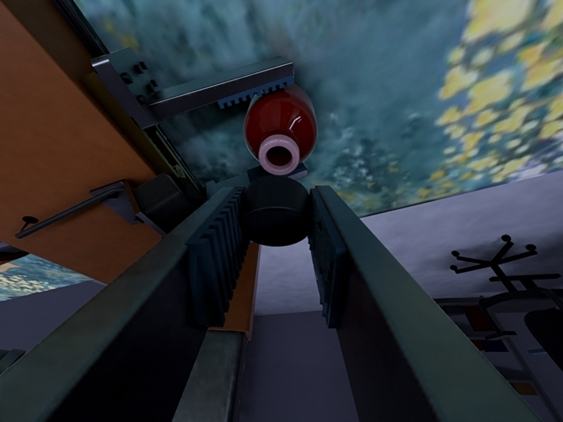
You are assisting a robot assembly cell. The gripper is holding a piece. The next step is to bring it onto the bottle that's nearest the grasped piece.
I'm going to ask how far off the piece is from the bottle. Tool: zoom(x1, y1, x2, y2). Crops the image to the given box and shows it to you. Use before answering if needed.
zoom(140, 70, 340, 270)
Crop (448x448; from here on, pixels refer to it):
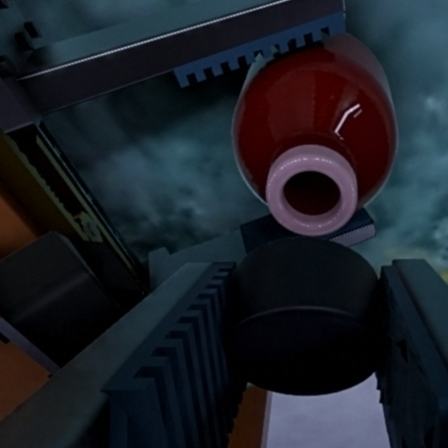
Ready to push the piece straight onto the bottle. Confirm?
Not yet. Swing the piece's back end 2° towards the camera, pivoting on its leading end. Shift the piece 4.1 mm away from the camera. Then push it straight on.
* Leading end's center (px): (305, 292)
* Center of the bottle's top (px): (310, 200)
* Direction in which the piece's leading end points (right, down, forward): [0.01, -0.78, 0.63]
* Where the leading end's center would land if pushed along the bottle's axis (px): (312, 185)
